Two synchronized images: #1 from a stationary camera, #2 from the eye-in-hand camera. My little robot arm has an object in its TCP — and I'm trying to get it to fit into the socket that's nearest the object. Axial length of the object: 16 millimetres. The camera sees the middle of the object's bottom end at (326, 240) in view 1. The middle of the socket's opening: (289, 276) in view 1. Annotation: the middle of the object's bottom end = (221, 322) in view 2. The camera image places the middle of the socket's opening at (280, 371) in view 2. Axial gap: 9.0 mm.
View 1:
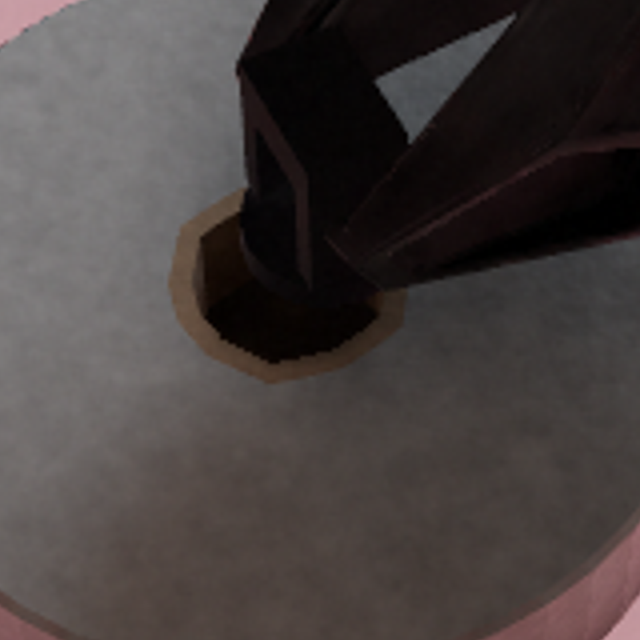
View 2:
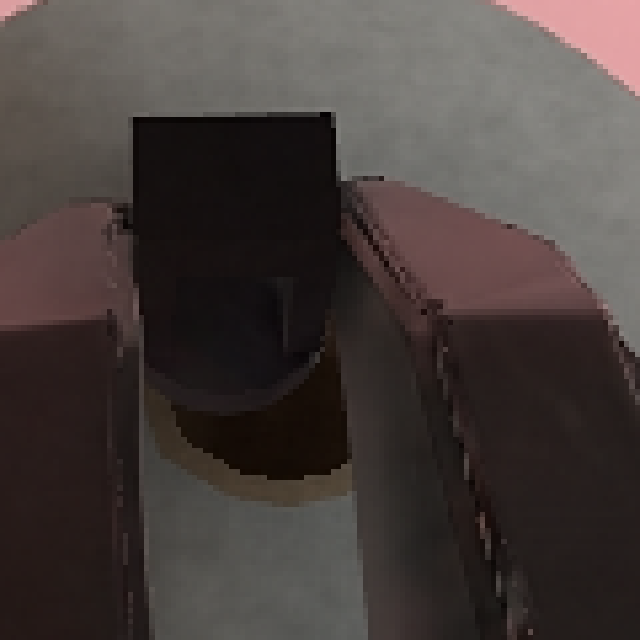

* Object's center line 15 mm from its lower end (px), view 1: (323, 107)
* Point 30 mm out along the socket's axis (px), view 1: (279, 7)
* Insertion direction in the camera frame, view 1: [-0.07, 0.63, 0.78]
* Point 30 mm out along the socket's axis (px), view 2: (329, 104)
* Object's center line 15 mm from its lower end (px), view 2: (235, 186)
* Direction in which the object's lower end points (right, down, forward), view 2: [0.01, 0.47, 0.88]
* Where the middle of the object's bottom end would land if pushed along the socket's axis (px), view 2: (214, 388)
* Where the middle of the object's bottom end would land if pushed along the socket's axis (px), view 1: (328, 313)
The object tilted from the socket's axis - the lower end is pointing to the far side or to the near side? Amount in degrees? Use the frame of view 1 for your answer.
Far side, 0.6°
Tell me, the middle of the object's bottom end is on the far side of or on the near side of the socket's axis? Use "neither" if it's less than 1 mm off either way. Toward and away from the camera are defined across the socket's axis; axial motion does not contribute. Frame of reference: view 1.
Near side
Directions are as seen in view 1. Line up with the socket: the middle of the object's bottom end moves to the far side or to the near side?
Far side
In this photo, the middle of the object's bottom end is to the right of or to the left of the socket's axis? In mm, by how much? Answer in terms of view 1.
Right, 3 mm
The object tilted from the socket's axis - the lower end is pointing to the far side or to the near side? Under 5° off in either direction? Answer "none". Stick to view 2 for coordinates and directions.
none
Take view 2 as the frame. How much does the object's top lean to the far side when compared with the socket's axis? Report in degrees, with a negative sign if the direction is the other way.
0.4
